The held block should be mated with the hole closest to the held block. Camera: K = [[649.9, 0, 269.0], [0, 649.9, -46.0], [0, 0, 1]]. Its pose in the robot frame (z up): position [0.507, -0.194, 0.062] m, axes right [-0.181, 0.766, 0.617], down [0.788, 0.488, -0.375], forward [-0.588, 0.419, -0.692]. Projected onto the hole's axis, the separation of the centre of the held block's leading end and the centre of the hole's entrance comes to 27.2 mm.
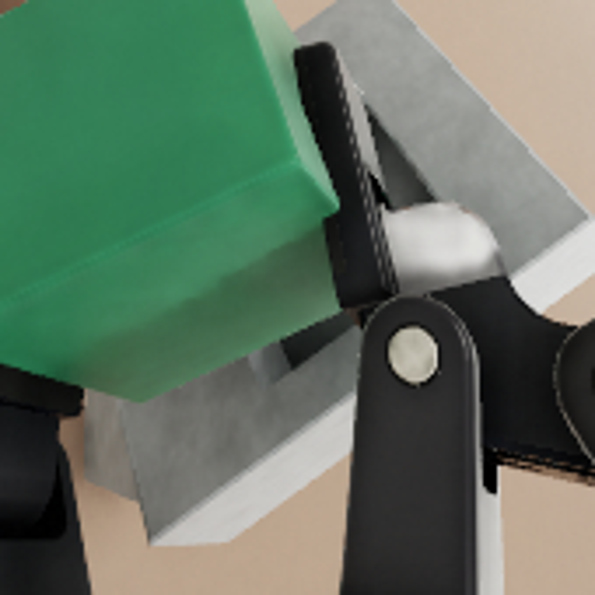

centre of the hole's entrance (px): (308, 208)
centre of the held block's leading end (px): (235, 209)
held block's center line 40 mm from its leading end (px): (122, 111)
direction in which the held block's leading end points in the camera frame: [0.38, 0.62, 0.68]
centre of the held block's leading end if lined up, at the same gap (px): (259, 162)
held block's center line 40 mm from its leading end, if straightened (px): (118, 117)

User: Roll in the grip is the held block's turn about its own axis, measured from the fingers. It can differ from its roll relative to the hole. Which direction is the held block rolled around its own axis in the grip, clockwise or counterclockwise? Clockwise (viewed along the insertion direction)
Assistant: counterclockwise

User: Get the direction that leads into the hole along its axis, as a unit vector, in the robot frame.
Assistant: [0.00, 0.88, -0.47]

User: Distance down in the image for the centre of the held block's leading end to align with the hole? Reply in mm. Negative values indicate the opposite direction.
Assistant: -8

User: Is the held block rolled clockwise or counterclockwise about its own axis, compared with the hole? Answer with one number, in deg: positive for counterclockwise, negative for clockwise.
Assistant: -10

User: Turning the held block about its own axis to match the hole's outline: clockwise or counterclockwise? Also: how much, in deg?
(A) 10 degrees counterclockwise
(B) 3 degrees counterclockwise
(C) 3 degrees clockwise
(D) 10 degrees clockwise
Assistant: A

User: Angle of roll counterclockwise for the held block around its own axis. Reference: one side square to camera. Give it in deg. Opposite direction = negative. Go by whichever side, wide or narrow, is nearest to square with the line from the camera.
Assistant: -31

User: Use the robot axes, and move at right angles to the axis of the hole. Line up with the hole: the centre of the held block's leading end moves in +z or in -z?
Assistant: +z

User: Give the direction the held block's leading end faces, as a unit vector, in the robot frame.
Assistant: [0.02, 0.88, -0.47]
